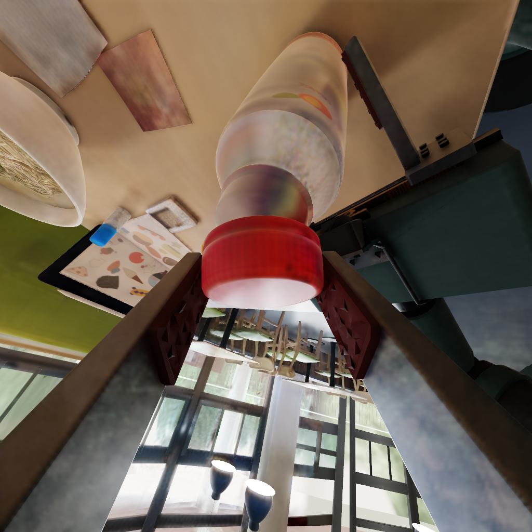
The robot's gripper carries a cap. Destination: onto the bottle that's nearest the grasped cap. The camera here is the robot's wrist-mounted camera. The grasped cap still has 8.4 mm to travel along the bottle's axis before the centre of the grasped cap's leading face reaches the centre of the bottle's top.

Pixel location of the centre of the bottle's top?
(258, 232)
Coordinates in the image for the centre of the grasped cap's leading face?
(262, 250)
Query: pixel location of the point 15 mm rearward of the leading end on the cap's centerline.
(263, 290)
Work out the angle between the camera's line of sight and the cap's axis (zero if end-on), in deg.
61°
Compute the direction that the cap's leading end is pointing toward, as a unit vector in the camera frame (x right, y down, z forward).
[-0.03, -0.91, 0.41]
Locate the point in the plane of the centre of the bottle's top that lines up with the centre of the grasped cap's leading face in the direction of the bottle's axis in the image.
(267, 234)
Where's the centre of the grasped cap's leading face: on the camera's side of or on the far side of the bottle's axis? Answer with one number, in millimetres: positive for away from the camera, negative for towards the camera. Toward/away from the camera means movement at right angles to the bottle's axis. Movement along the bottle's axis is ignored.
-0.9
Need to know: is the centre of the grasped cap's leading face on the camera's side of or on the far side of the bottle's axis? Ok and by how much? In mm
Camera's side, 0.9 mm
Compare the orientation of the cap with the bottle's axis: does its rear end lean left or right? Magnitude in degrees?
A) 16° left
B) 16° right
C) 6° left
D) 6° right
B
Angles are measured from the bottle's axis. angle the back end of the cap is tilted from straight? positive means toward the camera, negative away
-5°
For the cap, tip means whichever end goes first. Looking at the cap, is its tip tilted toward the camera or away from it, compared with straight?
toward
